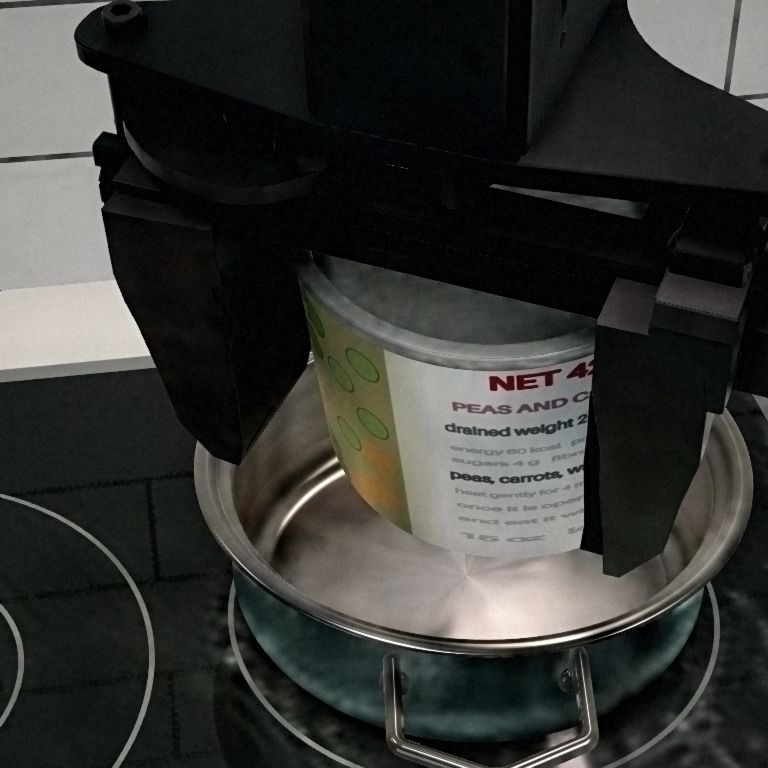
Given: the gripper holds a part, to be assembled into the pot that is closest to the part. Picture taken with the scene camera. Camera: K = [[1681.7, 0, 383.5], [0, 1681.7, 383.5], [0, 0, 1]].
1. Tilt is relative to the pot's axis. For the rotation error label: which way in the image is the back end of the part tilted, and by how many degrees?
Left, 4.4°

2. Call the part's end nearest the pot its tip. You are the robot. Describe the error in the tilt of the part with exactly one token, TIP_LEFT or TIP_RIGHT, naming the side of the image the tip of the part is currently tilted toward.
TIP_RIGHT

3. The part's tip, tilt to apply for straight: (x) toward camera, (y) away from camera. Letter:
x

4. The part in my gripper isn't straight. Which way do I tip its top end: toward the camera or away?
Away from the camera.

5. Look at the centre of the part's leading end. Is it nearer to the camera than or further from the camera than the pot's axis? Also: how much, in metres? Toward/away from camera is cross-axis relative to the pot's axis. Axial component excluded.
0.0015 m nearer

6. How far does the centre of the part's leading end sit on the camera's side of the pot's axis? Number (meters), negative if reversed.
+0.0015
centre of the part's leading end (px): [513, 397]
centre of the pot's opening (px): [472, 450]
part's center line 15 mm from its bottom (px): [509, 344]
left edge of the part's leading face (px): [328, 394]
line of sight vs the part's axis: 35.8°
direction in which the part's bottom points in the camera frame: [0.10, 0.59, 0.80]
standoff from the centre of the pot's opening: 0.0138 m
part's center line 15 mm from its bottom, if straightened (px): [517, 326]
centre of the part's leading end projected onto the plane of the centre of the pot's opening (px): [508, 458]
